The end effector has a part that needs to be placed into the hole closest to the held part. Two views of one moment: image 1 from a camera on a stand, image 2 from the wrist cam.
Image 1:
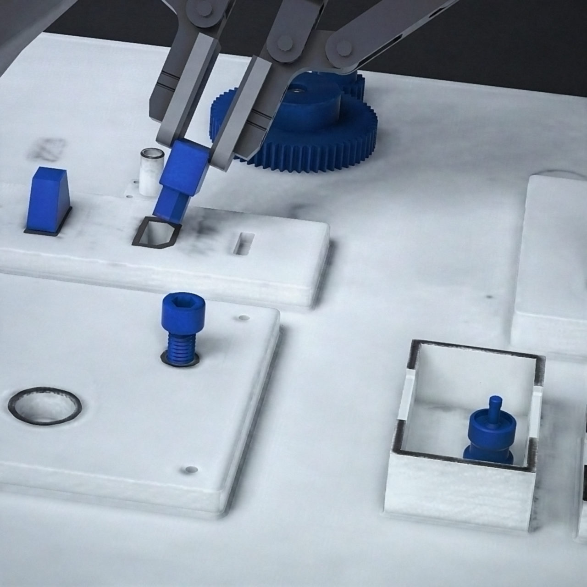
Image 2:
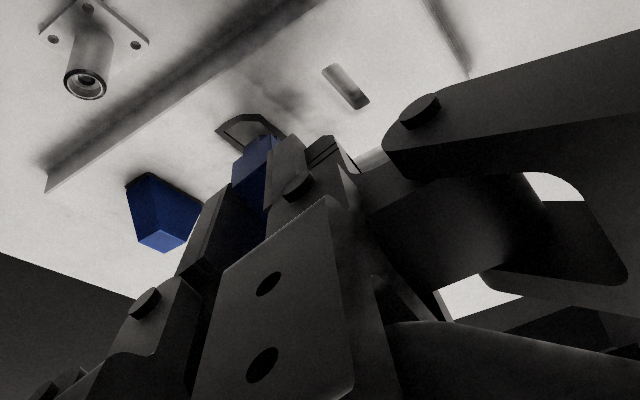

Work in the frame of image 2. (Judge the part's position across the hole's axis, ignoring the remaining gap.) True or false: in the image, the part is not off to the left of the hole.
True
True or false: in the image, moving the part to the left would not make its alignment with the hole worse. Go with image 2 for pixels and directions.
True
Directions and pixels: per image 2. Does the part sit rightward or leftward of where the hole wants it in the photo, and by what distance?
Rightward, 4.5 mm
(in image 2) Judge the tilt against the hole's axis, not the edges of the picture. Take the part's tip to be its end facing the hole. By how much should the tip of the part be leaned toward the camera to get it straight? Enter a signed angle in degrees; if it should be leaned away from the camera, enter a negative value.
26.1°
